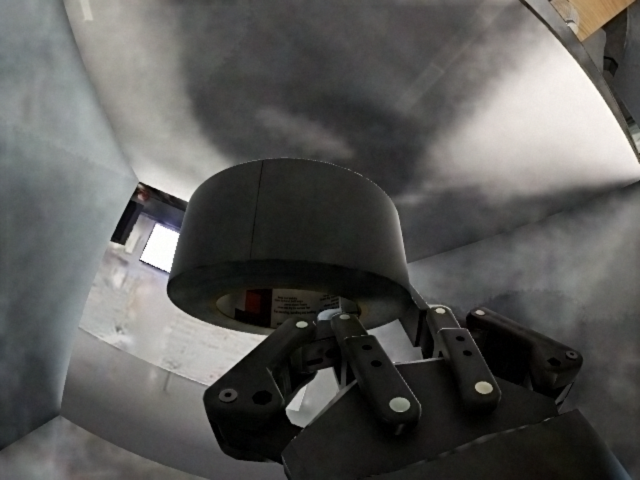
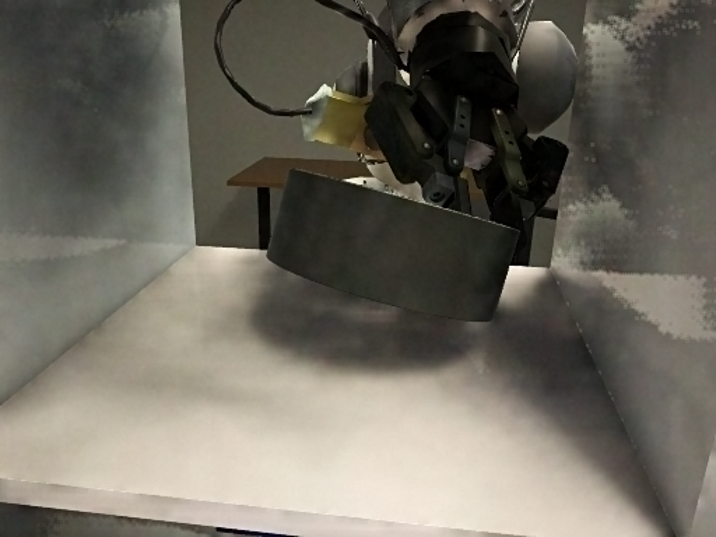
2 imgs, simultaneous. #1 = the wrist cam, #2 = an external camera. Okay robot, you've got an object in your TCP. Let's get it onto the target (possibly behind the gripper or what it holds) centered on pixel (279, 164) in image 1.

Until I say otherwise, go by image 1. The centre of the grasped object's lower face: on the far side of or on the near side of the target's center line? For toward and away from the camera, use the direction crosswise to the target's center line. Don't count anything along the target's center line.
far side

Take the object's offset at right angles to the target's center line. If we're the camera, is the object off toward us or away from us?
away from us

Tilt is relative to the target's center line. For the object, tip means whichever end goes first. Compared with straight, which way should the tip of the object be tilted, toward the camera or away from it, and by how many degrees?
Toward the camera, 15°

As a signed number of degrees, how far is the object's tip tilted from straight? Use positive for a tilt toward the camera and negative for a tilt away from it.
-15°

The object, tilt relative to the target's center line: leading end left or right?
left

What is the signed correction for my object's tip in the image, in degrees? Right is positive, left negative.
13°
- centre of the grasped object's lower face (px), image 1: (291, 235)
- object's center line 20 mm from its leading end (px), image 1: (290, 265)
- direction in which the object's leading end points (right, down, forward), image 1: [0.00, -0.86, 0.51]
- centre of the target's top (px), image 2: (338, 334)
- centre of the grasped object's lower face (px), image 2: (379, 285)
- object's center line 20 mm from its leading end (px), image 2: (389, 250)
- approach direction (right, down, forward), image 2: [-0.02, 0.94, 0.34]
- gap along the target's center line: 36.7 mm
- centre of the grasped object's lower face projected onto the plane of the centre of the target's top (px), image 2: (377, 344)
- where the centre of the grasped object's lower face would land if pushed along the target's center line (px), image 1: (309, 185)

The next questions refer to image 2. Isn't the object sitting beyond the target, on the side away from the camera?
No

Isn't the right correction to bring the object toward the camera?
No
